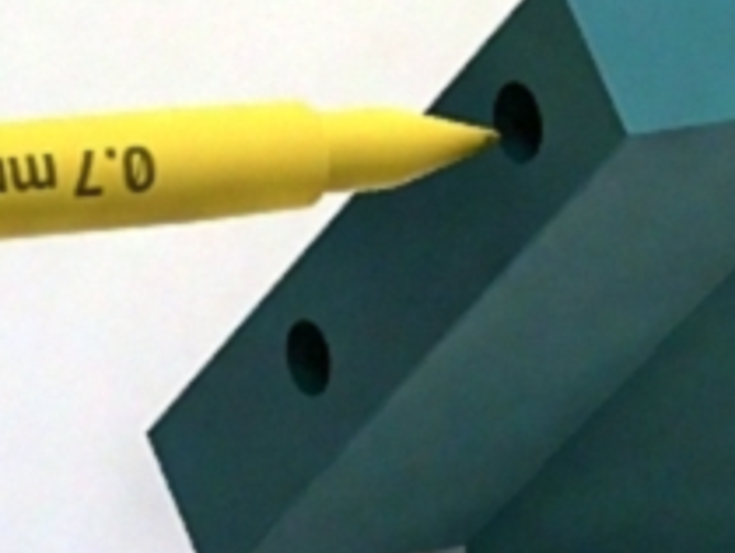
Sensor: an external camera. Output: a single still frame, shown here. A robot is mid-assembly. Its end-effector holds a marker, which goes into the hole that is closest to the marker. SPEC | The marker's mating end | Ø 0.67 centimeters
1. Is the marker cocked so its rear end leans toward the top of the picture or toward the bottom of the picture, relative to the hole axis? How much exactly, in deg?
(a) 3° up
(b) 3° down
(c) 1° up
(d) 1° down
a
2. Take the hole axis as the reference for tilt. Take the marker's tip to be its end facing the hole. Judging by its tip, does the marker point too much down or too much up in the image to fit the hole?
down
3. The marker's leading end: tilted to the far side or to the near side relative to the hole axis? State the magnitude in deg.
1° to the near side
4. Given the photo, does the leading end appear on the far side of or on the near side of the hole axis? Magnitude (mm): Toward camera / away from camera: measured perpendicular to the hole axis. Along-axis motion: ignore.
1.2 mm to the far side
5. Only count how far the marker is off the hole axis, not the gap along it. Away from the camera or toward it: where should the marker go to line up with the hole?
Toward it
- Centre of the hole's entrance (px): (517, 122)
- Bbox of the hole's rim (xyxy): [493, 81, 542, 163]
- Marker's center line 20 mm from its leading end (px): (318, 153)
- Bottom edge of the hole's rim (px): (523, 164)
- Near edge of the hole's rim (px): (541, 119)
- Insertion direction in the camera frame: [0.81, -0.14, 0.57]
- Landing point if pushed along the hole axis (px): (512, 135)
